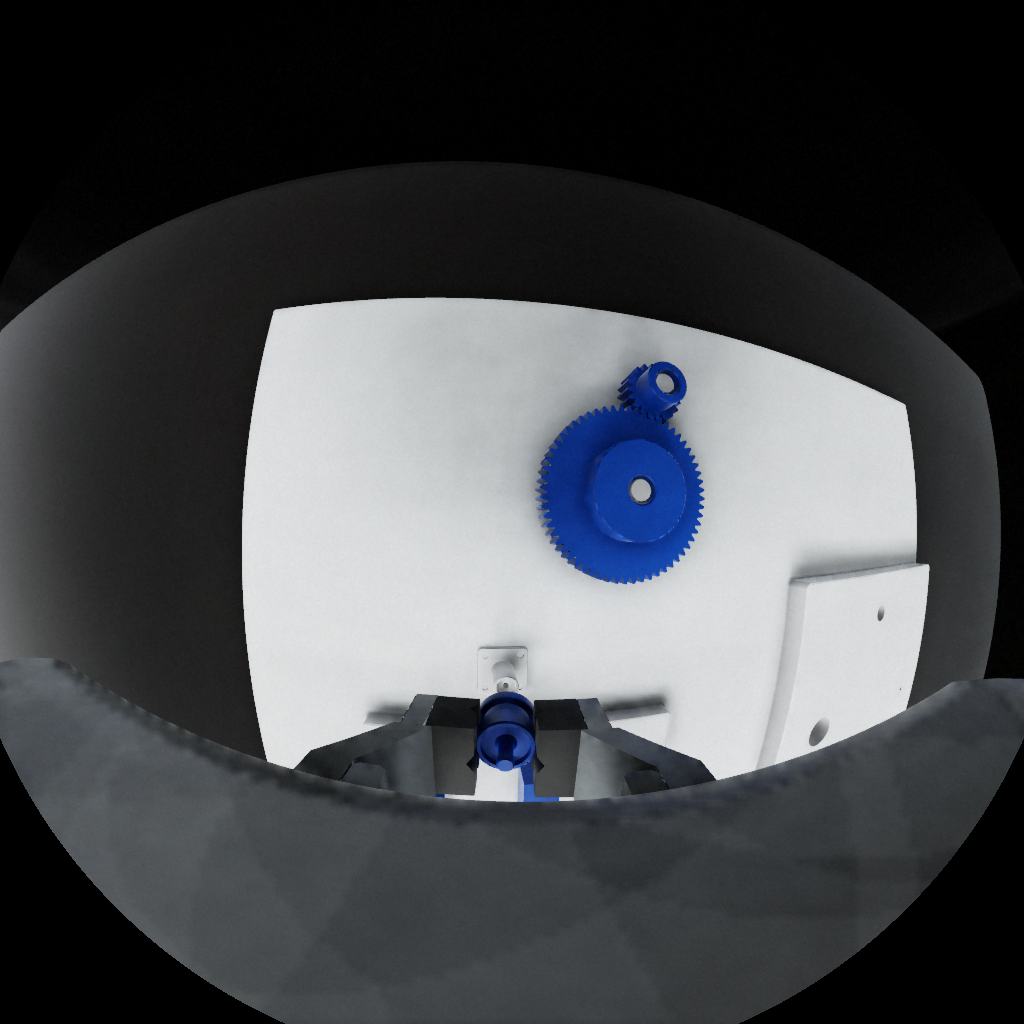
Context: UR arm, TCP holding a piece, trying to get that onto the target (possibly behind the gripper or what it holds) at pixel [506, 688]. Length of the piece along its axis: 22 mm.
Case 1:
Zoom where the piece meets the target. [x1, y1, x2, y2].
[400, 640, 570, 810]
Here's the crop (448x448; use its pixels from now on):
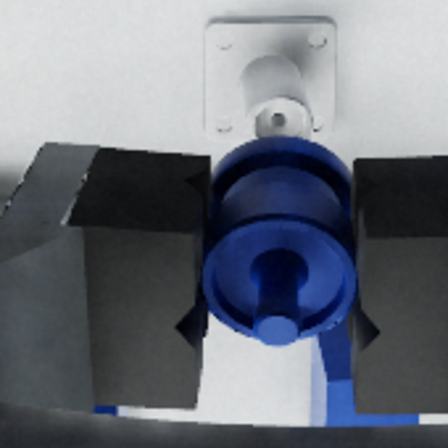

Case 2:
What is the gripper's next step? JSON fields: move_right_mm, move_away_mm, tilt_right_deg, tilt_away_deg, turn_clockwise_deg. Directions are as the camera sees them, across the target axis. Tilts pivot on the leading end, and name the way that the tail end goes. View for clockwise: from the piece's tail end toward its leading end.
{"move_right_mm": 1.5, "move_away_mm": 4.0, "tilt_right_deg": 6, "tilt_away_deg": 0, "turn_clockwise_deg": 0}
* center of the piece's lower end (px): [281, 199]
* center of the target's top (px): [280, 127]
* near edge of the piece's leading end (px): [267, 134]
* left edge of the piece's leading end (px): [206, 209]
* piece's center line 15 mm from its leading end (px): [278, 282]
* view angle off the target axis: 24 degrees
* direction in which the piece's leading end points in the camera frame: [0.00, 0.03, 1.00]
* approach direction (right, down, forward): [-0.10, 0.04, 0.99]
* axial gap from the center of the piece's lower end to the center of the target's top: 26.4 mm
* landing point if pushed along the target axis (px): [262, 99]
